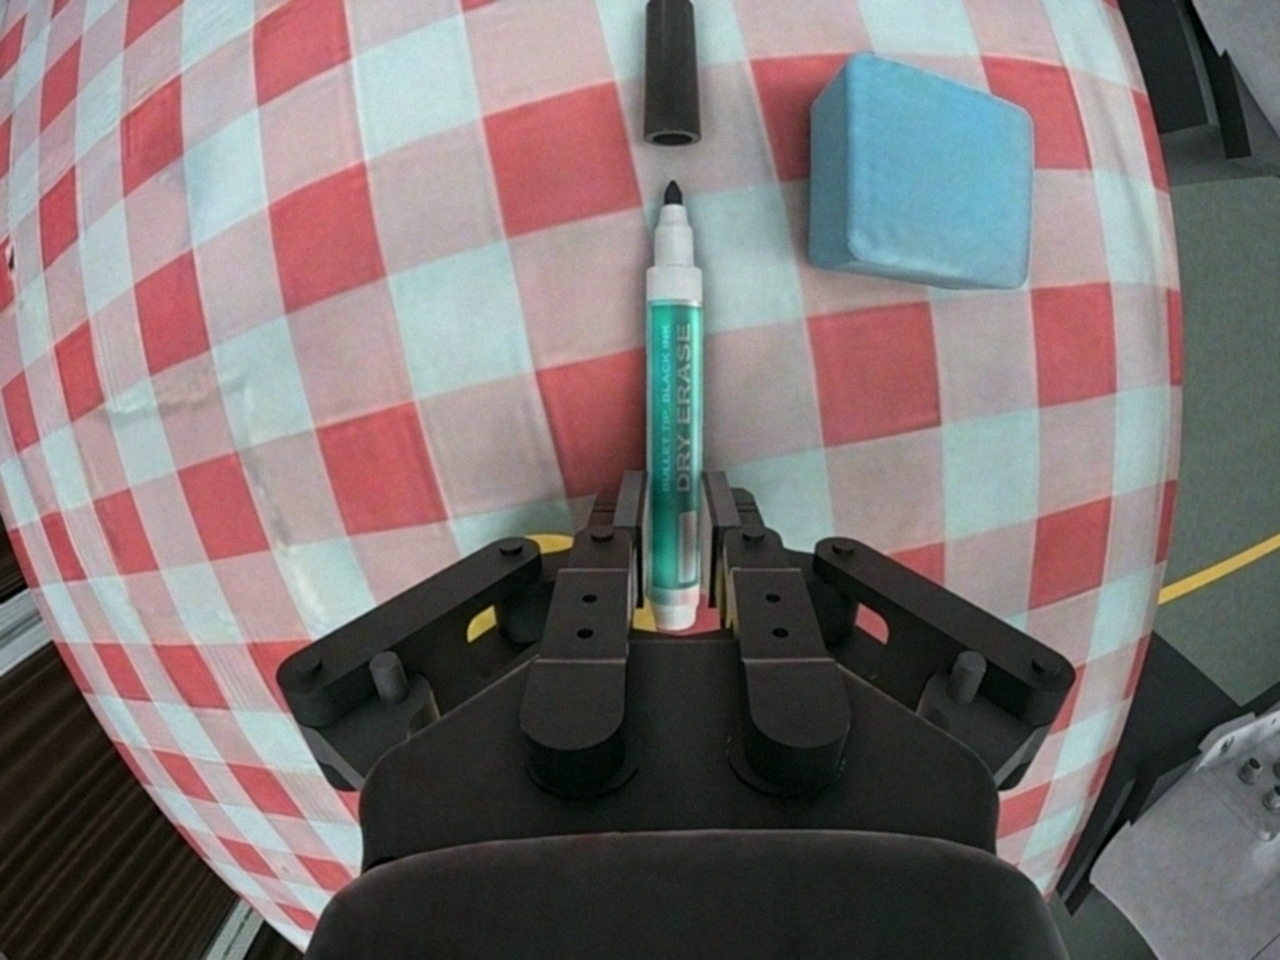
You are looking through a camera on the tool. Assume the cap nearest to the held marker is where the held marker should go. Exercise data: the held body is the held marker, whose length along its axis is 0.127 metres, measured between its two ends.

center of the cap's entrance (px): (672, 139)
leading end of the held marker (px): (672, 180)
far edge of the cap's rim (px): (672, 144)
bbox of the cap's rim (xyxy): [652, 133, 692, 144]
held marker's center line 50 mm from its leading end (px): (674, 355)
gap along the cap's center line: 11.3 mm
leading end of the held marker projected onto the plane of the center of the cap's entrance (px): (672, 143)

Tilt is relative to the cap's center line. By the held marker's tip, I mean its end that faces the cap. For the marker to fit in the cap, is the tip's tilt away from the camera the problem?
Yes

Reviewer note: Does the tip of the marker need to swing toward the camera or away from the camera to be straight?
The tip needs to swing 7° toward the camera.

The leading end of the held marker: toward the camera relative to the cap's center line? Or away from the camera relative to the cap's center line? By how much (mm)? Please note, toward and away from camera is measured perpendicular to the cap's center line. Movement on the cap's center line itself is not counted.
away, 4.5 mm
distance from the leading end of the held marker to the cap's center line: 4.5 mm
